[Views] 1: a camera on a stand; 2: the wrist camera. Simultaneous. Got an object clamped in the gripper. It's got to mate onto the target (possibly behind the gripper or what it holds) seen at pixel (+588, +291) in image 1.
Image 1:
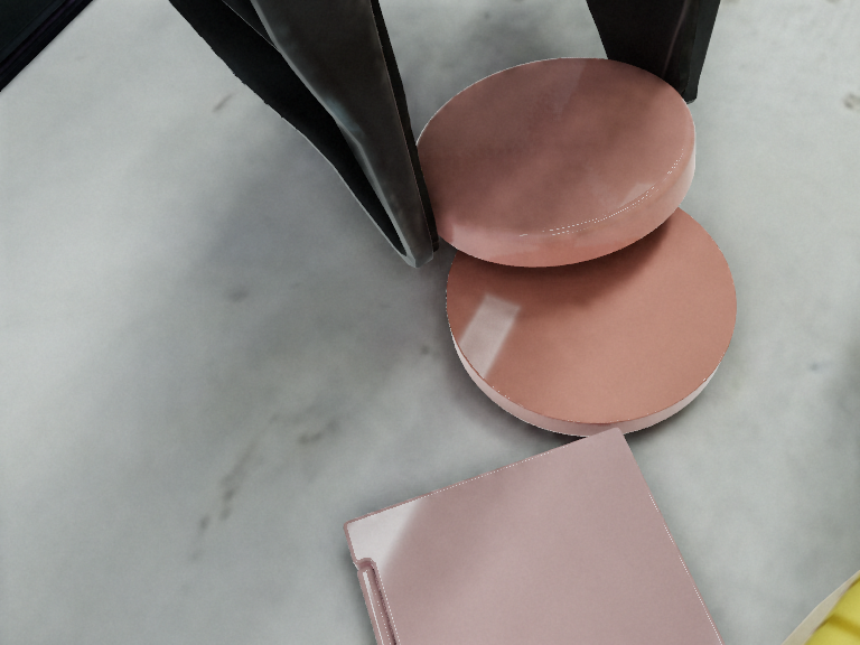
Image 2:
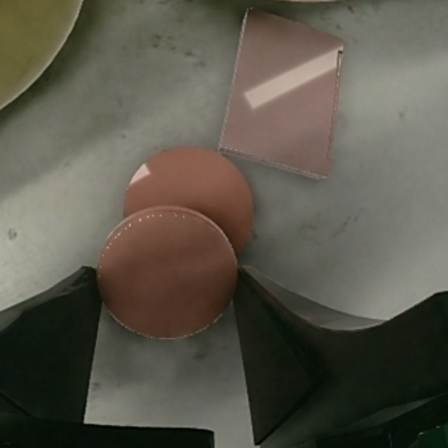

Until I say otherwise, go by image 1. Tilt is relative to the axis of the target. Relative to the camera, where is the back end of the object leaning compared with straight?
Away from the camera

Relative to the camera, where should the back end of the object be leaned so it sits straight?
Toward the camera

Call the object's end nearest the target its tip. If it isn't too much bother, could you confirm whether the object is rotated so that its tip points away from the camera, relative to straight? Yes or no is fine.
No

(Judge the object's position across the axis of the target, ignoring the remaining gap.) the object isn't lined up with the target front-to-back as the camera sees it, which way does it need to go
forward, toward the camera

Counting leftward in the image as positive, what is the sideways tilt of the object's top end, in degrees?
9°

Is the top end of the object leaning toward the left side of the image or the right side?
Left side

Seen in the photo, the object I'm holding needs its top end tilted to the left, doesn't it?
No

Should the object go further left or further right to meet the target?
right

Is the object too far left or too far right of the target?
left
